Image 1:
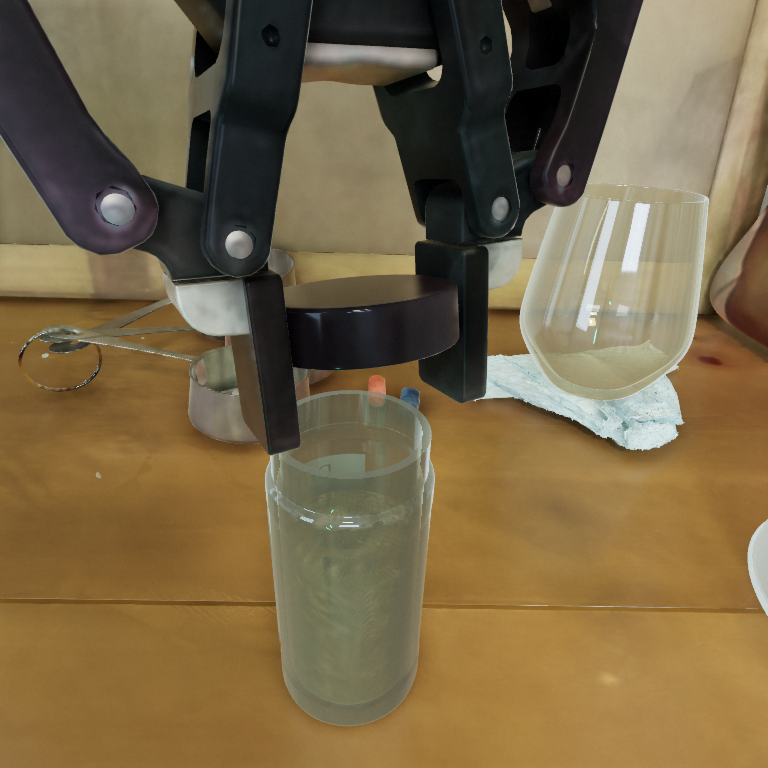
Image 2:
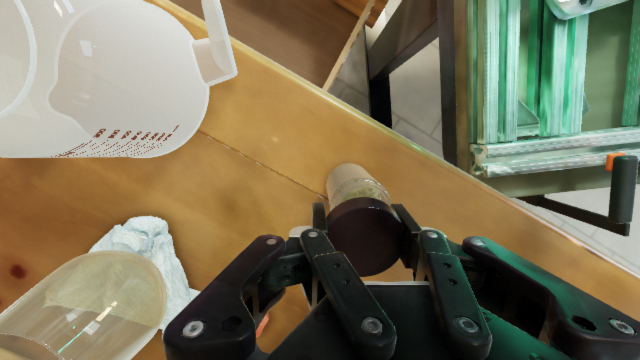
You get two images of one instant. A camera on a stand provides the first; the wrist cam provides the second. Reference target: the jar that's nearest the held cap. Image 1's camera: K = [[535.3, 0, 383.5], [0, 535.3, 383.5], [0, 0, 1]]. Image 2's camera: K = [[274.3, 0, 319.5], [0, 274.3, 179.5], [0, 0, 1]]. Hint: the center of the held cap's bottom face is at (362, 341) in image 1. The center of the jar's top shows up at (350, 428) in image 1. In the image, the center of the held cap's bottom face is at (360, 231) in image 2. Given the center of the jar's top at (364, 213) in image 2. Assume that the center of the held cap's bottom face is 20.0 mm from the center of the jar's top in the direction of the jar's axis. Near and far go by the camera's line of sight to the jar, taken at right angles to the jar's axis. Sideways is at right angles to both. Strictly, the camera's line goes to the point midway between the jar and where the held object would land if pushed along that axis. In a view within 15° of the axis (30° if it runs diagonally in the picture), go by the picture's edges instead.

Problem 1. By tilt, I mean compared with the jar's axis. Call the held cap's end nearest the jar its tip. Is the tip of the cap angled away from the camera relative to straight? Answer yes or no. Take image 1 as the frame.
no
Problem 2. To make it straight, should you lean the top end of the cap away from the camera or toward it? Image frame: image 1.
toward
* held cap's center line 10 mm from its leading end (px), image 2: (363, 242)
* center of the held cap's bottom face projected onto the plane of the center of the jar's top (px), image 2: (355, 220)
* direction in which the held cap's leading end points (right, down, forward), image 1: [0.07, 0.94, 0.33]
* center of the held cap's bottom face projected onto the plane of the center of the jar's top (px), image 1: (362, 415)
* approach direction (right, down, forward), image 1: [-0.03, 0.88, 0.47]
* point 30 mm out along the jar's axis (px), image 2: (373, 231)
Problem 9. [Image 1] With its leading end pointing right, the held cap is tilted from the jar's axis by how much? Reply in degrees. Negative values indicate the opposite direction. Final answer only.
+5
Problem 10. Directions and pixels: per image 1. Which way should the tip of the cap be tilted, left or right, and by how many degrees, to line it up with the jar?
Left, 5 degrees
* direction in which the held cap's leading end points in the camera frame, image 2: [-0.03, -0.37, 0.93]
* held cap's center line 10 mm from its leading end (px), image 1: (359, 298)
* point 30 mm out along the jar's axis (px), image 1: (350, 308)
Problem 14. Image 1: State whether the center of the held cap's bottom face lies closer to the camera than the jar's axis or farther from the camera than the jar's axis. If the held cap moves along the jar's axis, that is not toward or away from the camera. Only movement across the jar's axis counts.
farther
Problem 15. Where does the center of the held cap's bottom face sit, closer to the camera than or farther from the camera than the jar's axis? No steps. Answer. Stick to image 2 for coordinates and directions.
farther
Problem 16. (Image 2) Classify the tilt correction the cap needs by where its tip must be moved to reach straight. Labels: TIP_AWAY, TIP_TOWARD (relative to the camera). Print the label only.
TIP_AWAY
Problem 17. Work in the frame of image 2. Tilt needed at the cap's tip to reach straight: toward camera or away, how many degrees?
Away, 10°
